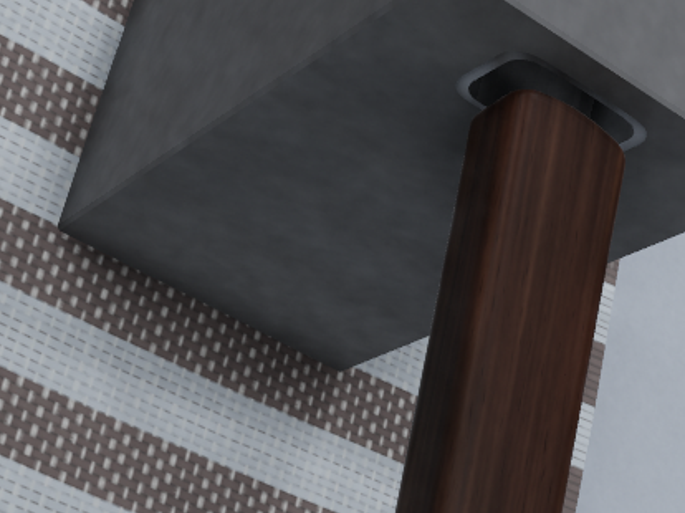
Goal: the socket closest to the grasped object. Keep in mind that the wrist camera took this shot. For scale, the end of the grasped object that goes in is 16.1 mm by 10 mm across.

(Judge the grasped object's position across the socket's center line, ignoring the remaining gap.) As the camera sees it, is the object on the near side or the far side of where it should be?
the near side
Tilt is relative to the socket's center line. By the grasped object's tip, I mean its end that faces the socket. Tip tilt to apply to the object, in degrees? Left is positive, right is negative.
-2°
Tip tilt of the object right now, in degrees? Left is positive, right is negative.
+2°
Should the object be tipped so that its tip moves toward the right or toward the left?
Its tip should move toward the right.
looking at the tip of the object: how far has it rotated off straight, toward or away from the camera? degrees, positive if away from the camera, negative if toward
+4°
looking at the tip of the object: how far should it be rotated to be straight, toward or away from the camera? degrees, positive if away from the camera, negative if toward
-4°
